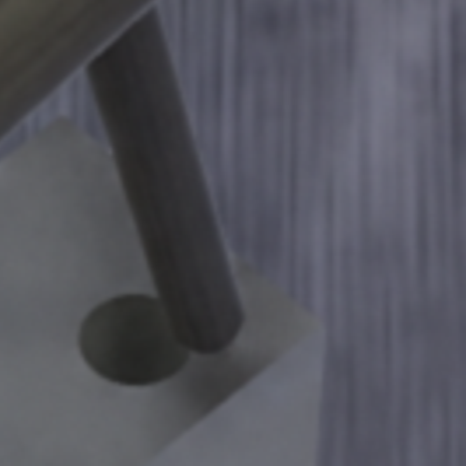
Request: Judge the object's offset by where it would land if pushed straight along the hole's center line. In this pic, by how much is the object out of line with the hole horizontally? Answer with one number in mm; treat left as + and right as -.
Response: -4 mm
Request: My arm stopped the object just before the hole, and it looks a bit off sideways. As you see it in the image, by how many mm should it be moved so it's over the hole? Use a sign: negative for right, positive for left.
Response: +4 mm
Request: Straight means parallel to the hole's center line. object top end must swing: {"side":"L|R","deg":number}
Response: {"side":"R","deg":12}
